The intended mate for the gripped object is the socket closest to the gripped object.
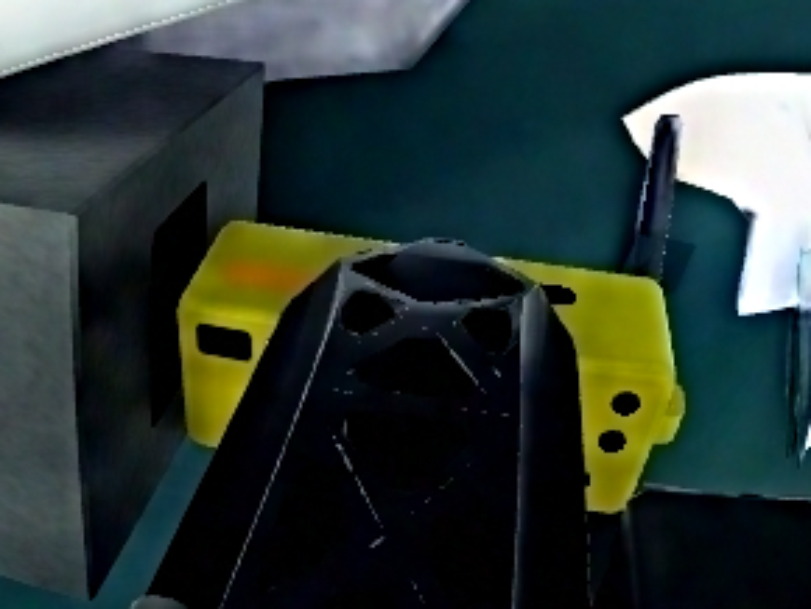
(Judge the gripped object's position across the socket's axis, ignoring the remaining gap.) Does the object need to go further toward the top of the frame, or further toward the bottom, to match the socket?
Further toward the top

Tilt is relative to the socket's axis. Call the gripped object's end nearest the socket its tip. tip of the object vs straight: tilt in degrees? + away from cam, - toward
+2.4°

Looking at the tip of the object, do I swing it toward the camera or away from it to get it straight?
Toward

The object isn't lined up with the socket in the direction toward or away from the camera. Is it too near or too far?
Too far

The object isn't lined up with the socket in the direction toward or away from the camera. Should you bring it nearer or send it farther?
Nearer

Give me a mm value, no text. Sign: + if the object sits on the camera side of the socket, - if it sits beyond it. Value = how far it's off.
-2.9
